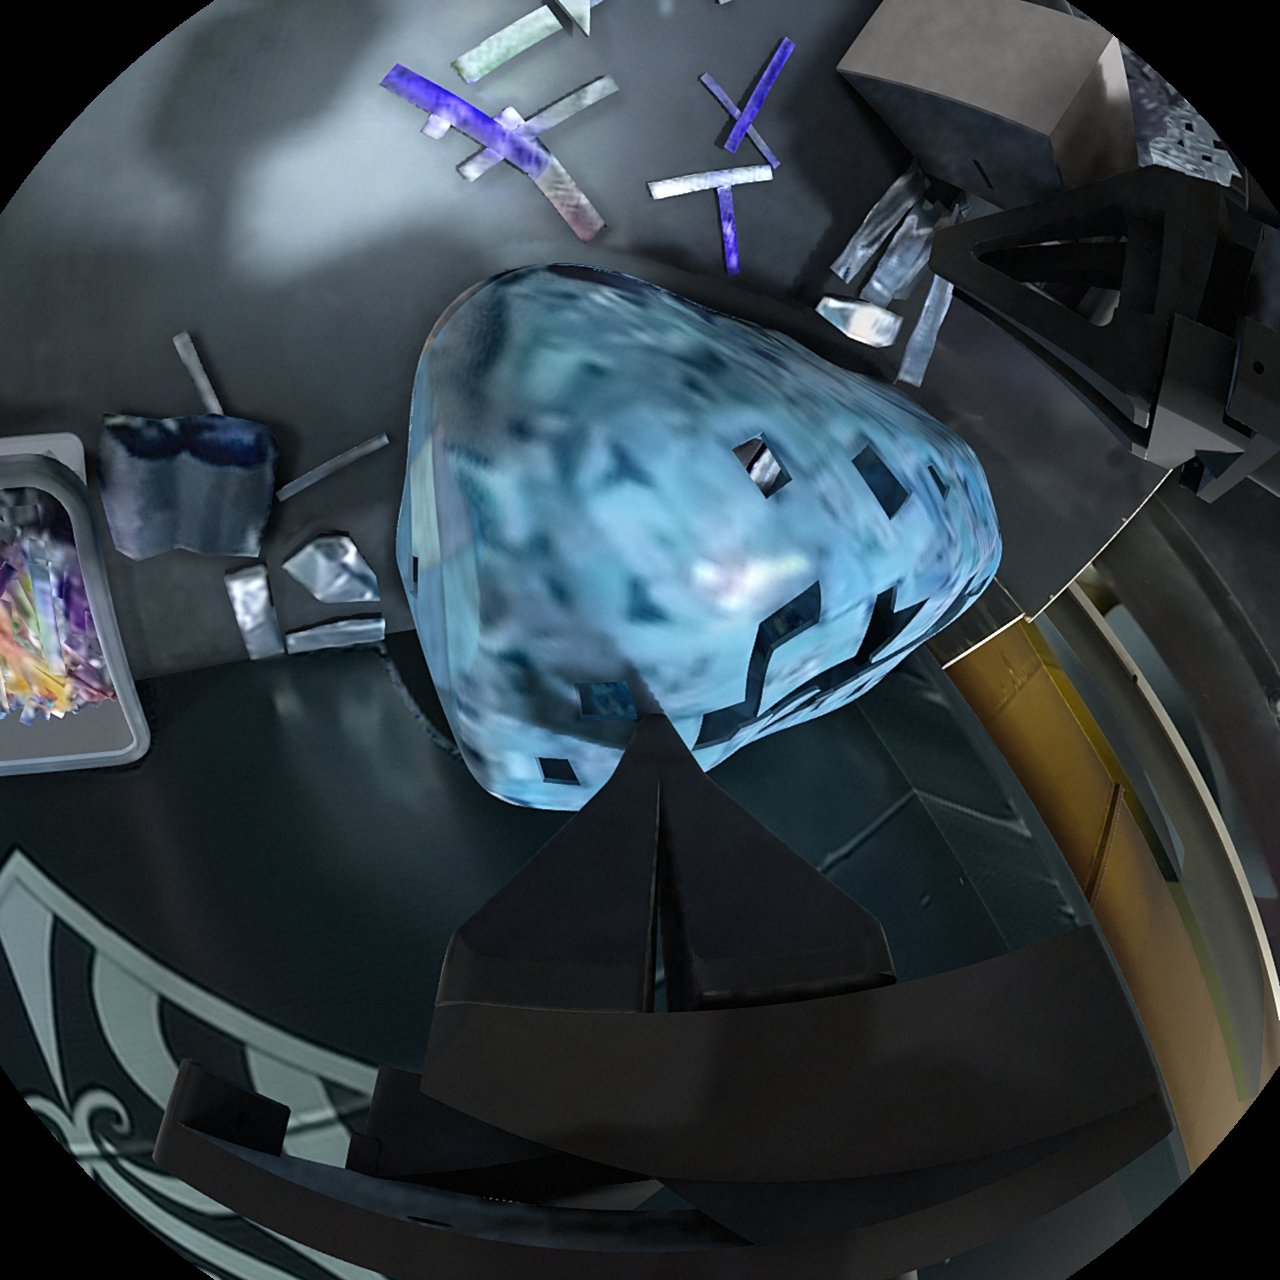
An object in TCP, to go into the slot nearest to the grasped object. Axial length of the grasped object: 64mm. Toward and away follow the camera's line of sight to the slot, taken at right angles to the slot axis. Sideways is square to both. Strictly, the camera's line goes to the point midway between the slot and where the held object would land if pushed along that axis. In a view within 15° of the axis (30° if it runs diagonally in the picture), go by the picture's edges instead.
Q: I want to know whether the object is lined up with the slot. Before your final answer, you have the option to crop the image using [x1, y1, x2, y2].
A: [820, 140, 1090, 410]
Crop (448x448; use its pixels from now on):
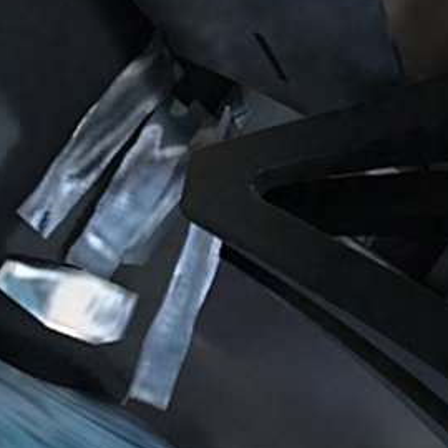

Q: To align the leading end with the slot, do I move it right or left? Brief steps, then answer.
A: Leading end at (240, 127), slot at (271, 58)
Gap along the axis ≈ 17.7 mm
Pushed straight in, it lands at (282, 65)
Its miss has a component of 12.9 px right
Scale that way ≈ 5.39 px/mm
Offset = 12.9 / 5.39 = 2.4 mm
=> Left

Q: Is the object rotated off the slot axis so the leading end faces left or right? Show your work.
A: Leading end at (240, 127)
50 mm back along its center line: (169, 344)
If it were straight, that would be at (111, 315)
The difference has a component of 62.4 px right
At about 5.27 px/mm, that's 62.4 / 5.27 = 11.8 mm
Its back end leans asin(11.8 / 50) = 14° that way, so its leading end points left
=> Left

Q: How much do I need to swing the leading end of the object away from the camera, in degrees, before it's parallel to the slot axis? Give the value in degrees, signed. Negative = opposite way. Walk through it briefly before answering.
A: If it were straight, the object would be seen about 74° from end-on
It's seen about 65° from end-on
Its back end leans 74 - 65 = 9° closer to the camera, so its leading end points farther from the camera
=> -9

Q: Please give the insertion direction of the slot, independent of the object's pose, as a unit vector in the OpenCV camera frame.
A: [0.42, -0.62, -0.66]
